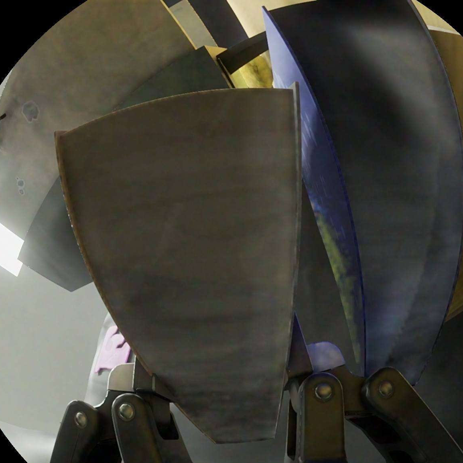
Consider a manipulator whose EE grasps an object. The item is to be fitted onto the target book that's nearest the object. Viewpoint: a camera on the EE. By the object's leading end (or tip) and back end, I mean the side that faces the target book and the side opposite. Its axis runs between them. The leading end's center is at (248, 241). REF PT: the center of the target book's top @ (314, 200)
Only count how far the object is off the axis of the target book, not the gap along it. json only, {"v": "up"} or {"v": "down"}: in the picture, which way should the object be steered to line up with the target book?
{"v": "up"}
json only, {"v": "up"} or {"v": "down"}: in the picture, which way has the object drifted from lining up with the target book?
{"v": "down"}
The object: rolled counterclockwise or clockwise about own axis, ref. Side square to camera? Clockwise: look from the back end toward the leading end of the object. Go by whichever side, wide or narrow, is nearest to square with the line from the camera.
Clockwise
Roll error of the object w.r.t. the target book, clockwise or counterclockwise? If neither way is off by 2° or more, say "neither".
neither
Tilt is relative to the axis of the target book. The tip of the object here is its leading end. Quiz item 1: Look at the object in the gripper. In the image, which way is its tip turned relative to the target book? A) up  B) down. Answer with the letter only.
B
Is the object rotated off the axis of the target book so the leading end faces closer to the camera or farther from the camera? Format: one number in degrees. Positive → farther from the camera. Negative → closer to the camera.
20.8
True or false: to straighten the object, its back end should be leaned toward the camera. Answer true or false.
false
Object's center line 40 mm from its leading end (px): (201, 246)
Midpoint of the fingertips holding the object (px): (215, 300)
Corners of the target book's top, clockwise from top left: (259, 4), (318, 228), (362, 402), (278, 117)
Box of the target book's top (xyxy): [259, 4, 362, 402]
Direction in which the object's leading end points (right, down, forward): [0.99, -0.10, 0.07]
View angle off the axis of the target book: 87.2°
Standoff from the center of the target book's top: 62.7 mm
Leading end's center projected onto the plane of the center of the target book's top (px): (320, 218)
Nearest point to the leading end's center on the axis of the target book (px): (242, 224)
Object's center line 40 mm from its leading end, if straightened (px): (208, 254)
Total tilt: 24.6°
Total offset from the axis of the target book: 15.1 mm
